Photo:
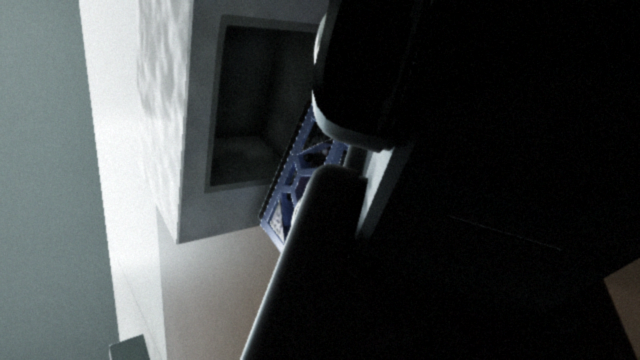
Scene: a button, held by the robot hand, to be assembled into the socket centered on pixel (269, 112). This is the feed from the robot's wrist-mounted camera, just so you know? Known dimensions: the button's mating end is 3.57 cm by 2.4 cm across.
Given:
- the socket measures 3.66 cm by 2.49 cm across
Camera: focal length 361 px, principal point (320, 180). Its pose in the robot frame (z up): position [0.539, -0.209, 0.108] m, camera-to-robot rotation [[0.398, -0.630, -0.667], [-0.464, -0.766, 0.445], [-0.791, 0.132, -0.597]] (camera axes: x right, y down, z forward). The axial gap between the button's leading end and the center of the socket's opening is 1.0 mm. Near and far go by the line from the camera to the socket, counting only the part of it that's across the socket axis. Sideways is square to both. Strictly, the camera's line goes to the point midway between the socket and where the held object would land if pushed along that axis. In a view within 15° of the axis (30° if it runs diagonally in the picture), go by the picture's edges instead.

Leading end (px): (311, 164)
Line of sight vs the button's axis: 48°
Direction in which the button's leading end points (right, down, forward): [-0.57, -0.53, 0.63]
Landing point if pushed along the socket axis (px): (309, 162)
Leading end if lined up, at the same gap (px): (271, 114)
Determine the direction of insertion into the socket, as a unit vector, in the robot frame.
[-0.31, 0.95, 0.00]
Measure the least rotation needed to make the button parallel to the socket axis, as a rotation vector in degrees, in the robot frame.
[0, 0, 0]
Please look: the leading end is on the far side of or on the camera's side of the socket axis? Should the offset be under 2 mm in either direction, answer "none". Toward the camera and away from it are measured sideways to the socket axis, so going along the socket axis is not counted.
Far side
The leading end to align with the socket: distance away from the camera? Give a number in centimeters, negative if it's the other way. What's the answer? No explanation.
-2.13
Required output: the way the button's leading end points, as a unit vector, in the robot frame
[-0.31, 0.95, 0.00]
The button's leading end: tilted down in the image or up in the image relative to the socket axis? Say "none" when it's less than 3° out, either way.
none
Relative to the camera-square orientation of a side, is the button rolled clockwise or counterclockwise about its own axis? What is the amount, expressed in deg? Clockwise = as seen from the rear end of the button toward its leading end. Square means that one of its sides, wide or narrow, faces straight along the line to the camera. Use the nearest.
26° counterclockwise
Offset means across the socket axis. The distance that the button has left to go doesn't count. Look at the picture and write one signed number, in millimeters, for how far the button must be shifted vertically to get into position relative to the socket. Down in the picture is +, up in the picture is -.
-2.5 mm
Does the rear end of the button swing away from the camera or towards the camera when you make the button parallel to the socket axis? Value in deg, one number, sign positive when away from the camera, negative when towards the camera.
0
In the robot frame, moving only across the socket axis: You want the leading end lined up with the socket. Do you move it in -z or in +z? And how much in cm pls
1.54 cm +z
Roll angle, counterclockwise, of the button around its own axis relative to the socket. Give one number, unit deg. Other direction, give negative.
-13
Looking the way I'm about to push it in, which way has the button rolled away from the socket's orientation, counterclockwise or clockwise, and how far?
Clockwise, 13°.
